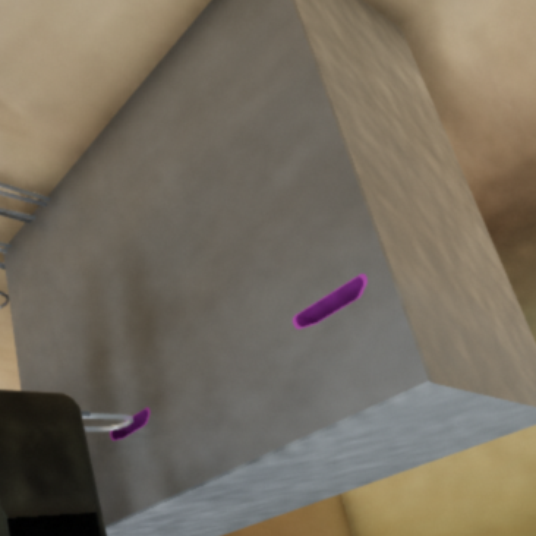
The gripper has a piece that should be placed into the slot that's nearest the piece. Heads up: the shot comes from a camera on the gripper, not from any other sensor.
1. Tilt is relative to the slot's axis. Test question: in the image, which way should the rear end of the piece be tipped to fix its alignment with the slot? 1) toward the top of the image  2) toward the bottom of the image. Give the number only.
1
